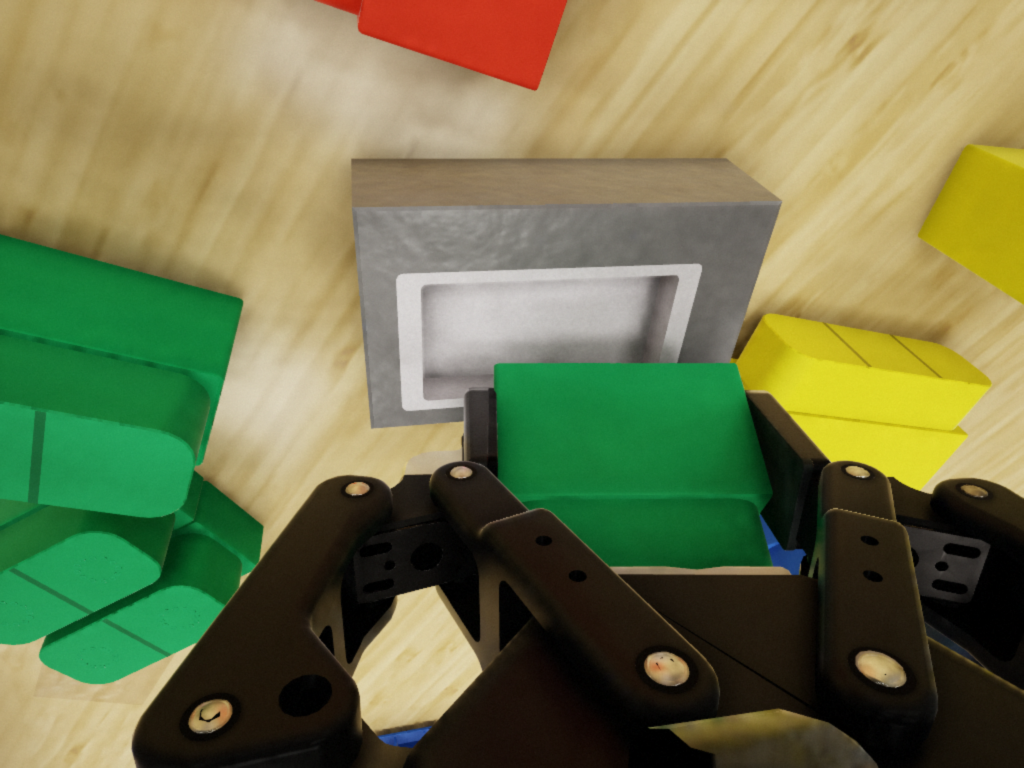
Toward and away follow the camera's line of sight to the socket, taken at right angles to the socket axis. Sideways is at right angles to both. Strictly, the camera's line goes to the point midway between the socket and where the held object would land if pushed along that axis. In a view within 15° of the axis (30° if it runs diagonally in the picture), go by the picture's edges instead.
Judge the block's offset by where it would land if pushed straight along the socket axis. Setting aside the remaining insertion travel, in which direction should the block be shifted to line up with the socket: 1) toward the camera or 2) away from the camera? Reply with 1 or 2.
1
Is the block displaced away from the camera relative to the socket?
Yes
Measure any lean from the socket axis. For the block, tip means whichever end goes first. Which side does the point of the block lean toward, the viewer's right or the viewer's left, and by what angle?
The viewer's right, 15°
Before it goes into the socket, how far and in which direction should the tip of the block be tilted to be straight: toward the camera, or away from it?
10° away from the camera
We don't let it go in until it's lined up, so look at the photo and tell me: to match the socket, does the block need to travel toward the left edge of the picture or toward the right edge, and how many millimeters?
Toward the left edge, 7.9 mm
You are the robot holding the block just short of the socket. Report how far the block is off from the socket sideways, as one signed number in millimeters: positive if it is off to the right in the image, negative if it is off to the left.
+7.9 mm
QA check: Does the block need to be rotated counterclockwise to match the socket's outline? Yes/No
No
